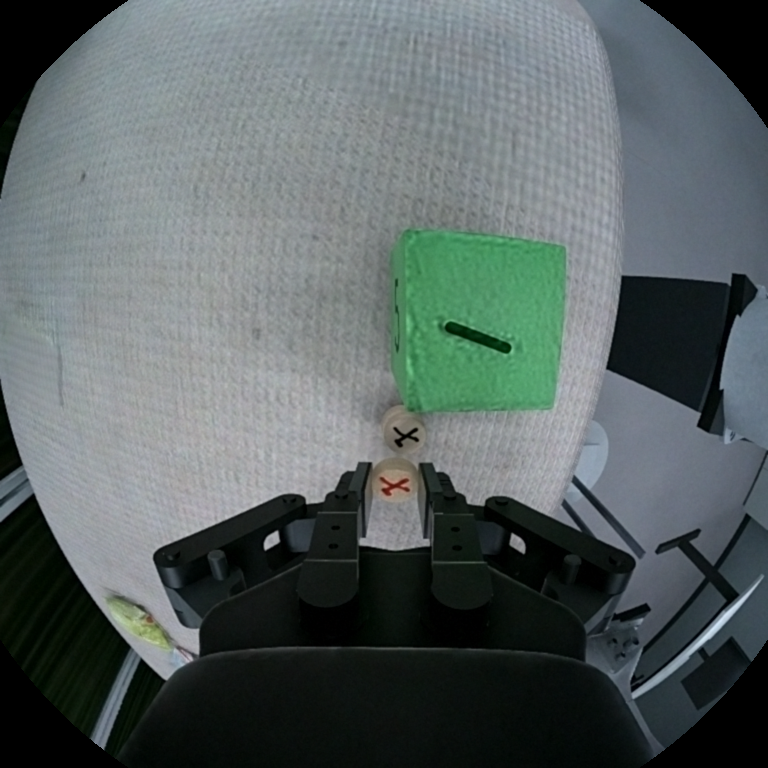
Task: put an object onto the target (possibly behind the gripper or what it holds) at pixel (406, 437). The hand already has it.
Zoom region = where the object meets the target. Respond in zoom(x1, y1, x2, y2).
zoom(330, 380, 460, 510)
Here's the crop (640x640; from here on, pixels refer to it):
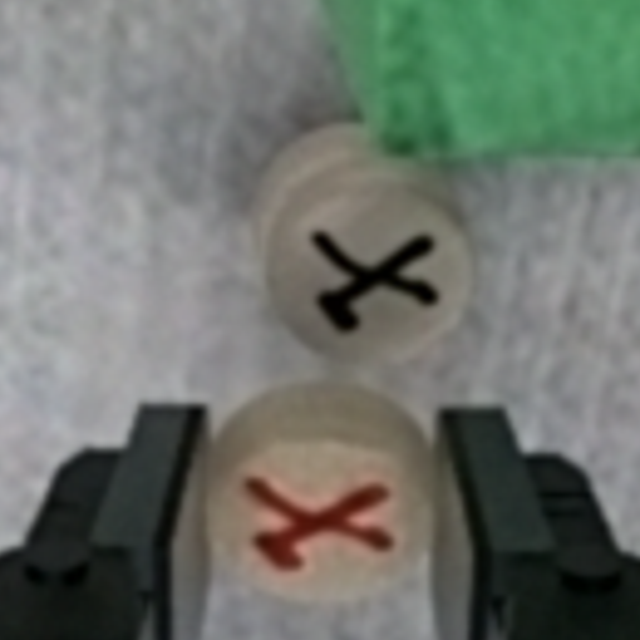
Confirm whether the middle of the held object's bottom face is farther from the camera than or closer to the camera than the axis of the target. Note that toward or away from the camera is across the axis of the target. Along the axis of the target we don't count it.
farther
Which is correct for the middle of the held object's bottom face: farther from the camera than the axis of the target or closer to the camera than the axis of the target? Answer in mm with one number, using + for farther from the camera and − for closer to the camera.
+9.1
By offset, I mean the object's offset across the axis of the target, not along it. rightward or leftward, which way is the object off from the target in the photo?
leftward
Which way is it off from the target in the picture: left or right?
Left
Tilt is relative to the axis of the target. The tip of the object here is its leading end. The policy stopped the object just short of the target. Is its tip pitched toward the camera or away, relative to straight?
Its tip is pitched toward the camera.
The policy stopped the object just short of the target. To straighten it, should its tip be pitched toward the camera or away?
Its tip should be pitched away from the camera.
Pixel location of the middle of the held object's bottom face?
(321, 462)
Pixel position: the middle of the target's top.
(375, 283)
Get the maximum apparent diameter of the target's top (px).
205
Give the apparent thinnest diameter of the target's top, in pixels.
179
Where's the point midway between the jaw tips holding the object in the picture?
(322, 521)
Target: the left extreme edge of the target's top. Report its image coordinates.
(273, 301)
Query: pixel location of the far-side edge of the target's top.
(390, 370)
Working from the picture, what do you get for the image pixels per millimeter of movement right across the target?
8.8
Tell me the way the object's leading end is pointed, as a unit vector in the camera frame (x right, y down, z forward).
[0.04, -0.42, 0.91]
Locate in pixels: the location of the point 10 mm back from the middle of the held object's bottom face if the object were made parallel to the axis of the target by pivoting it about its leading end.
(329, 516)
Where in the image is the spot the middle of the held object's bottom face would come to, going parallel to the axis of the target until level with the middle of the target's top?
(308, 365)
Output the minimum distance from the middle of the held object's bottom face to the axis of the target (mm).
13.0
